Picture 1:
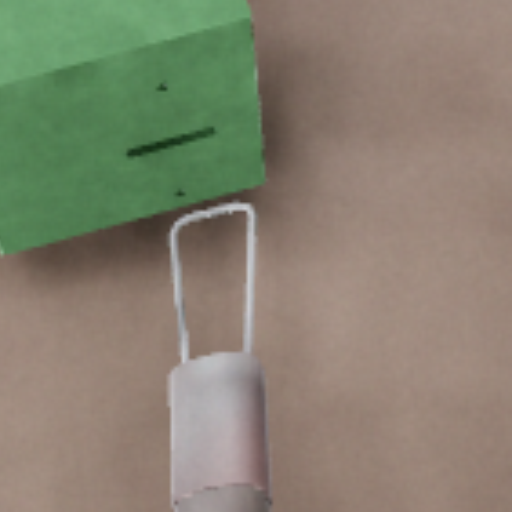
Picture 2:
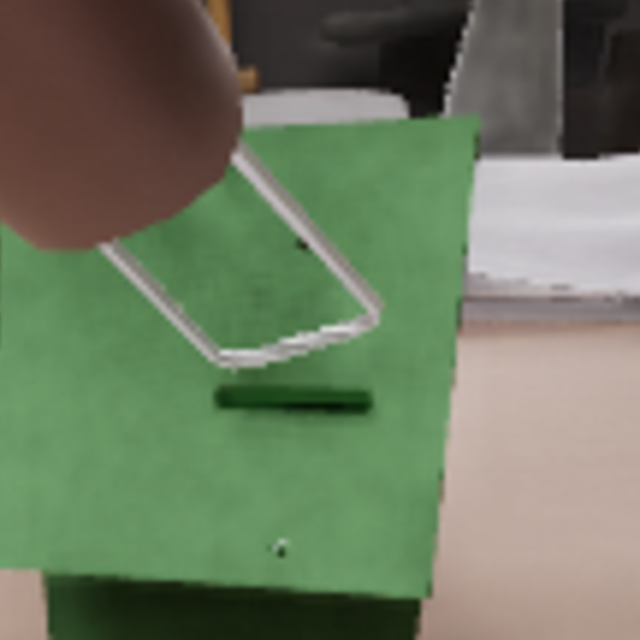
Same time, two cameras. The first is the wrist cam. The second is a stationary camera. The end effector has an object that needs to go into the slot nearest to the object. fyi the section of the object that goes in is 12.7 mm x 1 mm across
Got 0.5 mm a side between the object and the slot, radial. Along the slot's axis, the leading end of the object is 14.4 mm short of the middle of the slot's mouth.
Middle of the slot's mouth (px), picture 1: (171, 142)
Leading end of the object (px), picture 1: (212, 209)
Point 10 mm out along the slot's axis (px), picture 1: (190, 196)
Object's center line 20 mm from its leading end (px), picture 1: (216, 322)
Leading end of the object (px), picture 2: (305, 346)
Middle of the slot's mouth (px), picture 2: (291, 399)
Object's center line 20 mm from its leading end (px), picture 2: (196, 228)
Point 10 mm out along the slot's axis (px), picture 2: (279, 382)
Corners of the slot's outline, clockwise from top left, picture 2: (215, 386), (373, 388), (371, 413), (213, 410)
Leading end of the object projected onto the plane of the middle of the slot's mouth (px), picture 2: (318, 376)
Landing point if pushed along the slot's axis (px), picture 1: (184, 130)

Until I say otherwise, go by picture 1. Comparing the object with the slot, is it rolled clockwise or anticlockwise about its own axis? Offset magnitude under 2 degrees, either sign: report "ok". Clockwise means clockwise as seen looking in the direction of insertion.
Anticlockwise

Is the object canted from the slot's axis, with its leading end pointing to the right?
Yes

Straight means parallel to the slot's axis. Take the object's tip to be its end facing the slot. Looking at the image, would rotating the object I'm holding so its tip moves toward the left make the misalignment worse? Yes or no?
No

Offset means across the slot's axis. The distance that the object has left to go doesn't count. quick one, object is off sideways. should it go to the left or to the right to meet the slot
to the left

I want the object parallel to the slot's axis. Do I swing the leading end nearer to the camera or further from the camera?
Nearer

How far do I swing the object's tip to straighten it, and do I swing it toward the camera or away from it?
9°, toward the camera

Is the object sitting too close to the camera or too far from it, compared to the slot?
Too close

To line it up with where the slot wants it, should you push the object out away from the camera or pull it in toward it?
Push out
